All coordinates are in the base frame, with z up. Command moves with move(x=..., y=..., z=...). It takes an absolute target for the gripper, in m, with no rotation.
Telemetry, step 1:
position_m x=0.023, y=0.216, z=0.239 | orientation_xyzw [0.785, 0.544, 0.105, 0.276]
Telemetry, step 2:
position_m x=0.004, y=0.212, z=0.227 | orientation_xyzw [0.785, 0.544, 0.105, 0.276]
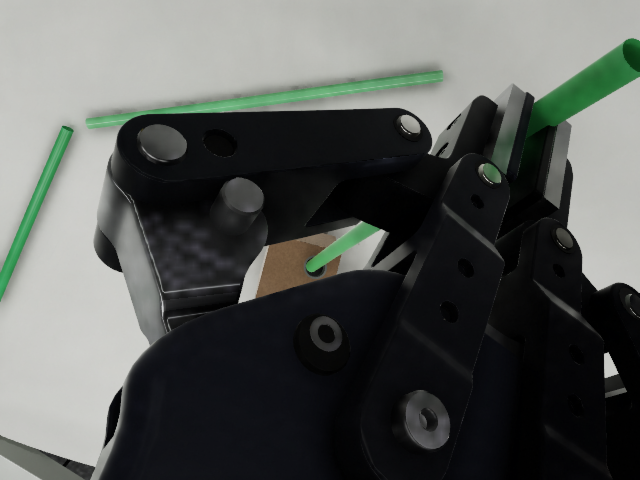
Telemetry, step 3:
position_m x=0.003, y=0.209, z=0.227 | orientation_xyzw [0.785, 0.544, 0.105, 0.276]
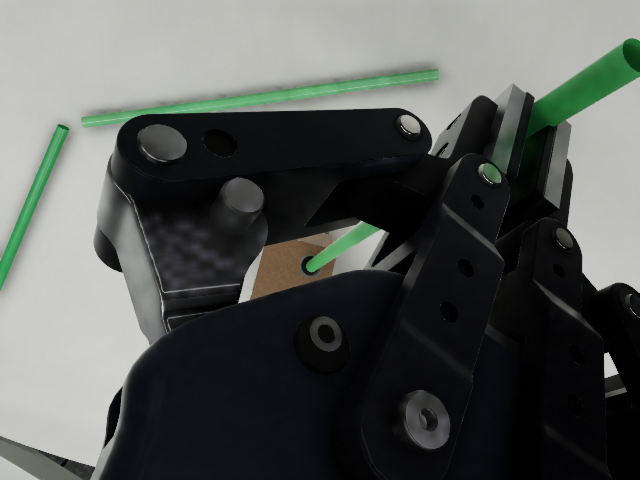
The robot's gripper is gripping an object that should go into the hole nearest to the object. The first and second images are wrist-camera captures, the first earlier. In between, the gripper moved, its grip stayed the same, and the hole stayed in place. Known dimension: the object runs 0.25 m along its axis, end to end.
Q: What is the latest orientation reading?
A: [0.785, 0.544, 0.105, 0.276]
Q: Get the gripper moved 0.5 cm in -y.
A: move(x=0.003, y=0.204, z=0.227)
